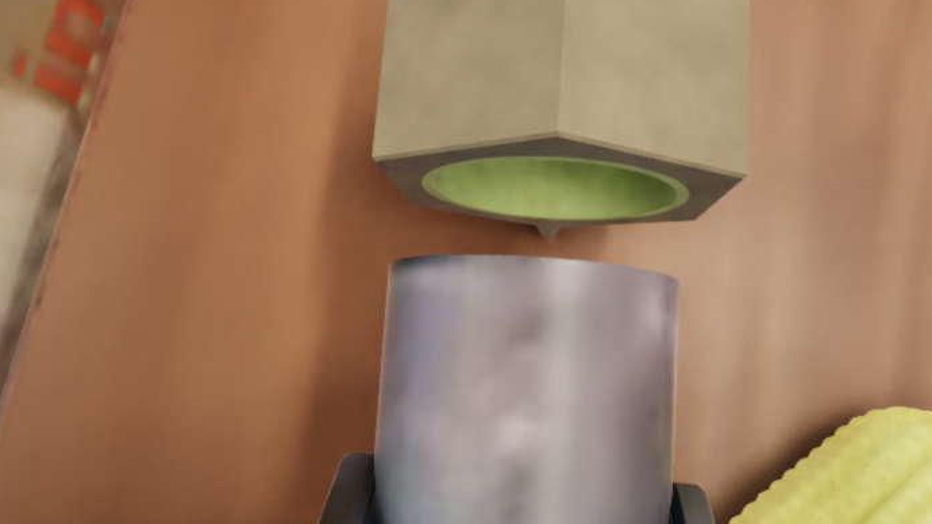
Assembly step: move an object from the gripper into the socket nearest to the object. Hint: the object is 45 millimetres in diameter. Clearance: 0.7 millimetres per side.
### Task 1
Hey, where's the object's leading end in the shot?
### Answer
[531, 275]

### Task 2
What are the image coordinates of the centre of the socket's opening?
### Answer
[552, 194]

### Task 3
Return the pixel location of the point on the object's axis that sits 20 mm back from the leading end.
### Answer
[524, 405]

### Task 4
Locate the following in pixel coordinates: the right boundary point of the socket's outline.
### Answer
[675, 200]

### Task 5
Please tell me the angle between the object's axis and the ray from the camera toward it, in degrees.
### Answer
83

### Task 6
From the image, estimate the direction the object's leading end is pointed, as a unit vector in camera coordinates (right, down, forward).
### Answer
[0.07, -0.98, 0.17]

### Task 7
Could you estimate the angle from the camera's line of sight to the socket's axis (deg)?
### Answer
77

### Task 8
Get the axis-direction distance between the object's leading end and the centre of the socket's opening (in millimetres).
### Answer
18.4

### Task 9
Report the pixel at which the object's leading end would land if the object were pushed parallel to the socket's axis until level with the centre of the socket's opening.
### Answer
[538, 163]

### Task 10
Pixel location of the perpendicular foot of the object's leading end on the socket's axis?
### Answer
[546, 289]

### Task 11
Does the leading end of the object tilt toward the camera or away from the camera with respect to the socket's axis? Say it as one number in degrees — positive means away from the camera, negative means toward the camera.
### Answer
0

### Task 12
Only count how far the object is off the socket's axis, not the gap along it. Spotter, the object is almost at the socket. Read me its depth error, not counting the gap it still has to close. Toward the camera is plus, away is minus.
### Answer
+21.0 mm
